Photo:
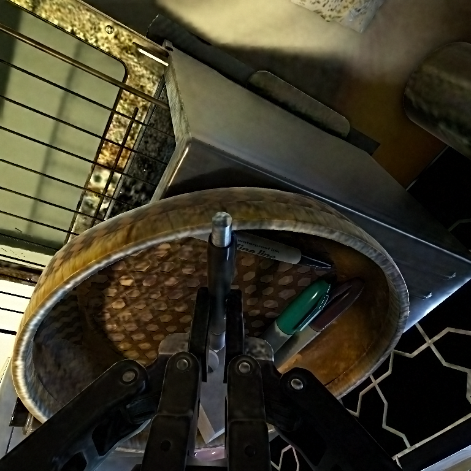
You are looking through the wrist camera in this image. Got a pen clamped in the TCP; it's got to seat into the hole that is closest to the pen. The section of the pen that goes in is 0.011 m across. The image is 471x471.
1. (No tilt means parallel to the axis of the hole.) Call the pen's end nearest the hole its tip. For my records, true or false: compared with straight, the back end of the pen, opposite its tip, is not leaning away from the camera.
True
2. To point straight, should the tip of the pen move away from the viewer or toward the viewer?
toward
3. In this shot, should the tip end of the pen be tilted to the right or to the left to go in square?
It should be tilted to the left.
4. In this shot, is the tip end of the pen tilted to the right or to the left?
It's tilted to the right.
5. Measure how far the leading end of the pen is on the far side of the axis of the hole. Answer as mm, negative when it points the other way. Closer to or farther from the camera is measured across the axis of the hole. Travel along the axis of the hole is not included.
5.6
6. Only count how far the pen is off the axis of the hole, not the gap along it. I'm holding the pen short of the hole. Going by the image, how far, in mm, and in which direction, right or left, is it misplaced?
3.3 mm, right
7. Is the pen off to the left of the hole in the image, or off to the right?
It's off to the right.
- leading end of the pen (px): (216, 350)
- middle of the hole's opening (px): (207, 361)
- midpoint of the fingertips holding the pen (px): (218, 301)
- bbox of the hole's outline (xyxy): [195, 349, 218, 373]
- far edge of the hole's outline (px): (211, 350)
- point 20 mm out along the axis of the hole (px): (210, 351)
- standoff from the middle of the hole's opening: 9.9 mm
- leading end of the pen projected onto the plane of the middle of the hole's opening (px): (214, 355)
